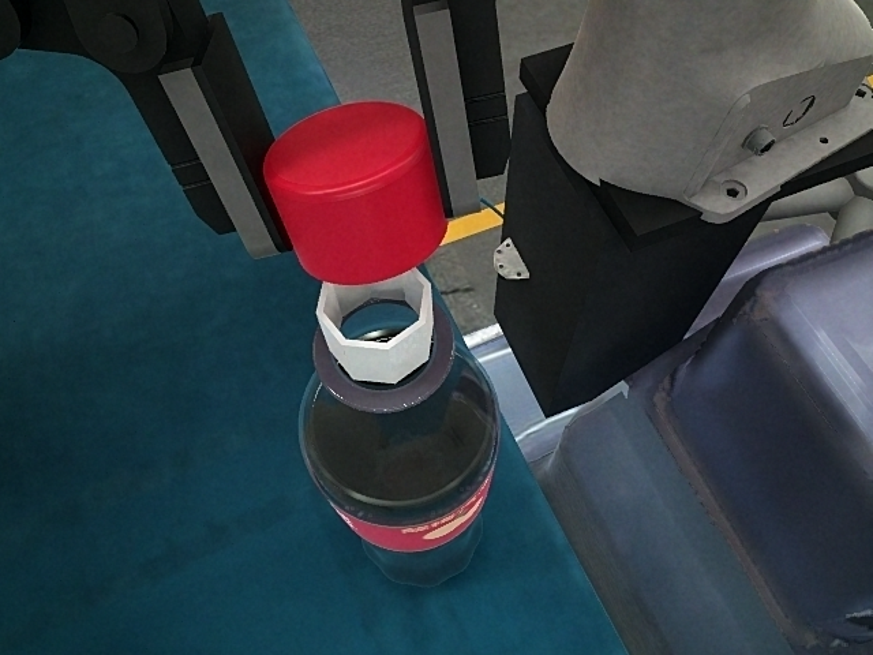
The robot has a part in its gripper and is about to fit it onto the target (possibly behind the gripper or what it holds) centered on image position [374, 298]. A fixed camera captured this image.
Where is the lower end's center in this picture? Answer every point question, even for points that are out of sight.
x=372, y=232
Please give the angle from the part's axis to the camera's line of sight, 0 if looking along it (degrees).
54
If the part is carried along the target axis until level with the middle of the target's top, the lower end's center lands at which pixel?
x=380, y=275
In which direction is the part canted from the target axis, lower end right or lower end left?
right
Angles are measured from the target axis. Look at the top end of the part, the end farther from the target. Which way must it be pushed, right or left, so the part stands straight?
Right
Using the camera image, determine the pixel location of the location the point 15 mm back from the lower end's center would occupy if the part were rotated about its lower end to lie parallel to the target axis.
x=362, y=181
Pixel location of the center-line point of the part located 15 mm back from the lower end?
x=351, y=166
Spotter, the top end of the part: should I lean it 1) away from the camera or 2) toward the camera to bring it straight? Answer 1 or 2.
2
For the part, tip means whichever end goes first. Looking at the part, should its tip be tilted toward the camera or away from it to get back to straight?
away
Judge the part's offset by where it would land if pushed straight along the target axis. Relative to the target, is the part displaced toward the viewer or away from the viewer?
Away from the viewer
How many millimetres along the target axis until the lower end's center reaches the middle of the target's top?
15.7 mm
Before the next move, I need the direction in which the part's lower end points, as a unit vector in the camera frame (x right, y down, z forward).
[0.18, 0.69, 0.70]
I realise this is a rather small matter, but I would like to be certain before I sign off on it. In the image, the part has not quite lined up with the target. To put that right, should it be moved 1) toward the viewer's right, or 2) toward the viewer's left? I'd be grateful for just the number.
2
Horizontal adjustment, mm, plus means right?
-2.2 mm
